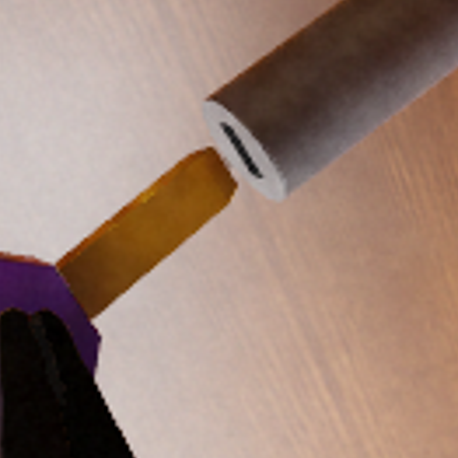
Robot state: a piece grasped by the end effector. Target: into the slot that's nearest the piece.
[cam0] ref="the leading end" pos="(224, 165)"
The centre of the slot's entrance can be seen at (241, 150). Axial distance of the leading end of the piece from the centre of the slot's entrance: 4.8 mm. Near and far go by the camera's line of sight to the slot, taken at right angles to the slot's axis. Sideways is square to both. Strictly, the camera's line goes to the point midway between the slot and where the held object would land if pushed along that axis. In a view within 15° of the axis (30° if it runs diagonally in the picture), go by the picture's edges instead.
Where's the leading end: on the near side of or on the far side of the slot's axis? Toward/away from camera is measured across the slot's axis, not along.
Near side
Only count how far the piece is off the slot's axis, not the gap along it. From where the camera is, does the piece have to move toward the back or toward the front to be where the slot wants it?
back
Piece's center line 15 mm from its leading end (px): (141, 234)
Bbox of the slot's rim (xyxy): [217, 122, 265, 179]
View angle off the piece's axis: 68 degrees
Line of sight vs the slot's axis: 74 degrees
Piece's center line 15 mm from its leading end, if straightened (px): (135, 232)
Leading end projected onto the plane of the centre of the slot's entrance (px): (252, 144)
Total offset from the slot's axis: 5.9 mm
